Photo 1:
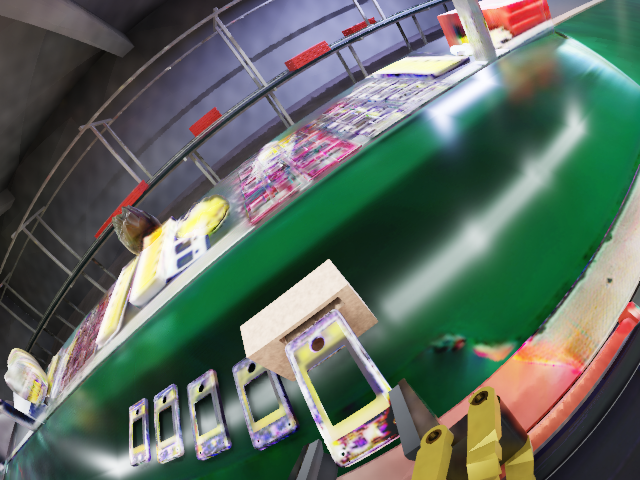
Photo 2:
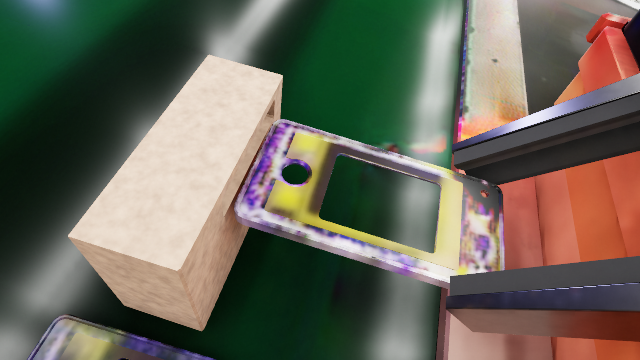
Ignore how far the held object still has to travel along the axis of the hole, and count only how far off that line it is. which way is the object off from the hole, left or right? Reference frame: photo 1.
left

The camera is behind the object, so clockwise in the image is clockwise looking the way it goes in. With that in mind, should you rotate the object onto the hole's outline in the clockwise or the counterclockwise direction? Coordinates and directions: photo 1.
Rotate it in the clockwise direction.

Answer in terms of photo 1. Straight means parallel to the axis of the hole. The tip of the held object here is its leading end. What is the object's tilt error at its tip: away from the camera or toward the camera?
The tip is off by 2° toward the camera.

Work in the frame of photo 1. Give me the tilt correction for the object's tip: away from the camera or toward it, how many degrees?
Away from the camera, 2°

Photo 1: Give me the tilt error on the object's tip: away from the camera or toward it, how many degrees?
Toward the camera, 2°

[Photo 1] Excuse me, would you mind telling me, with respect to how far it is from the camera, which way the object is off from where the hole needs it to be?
Too far from the camera
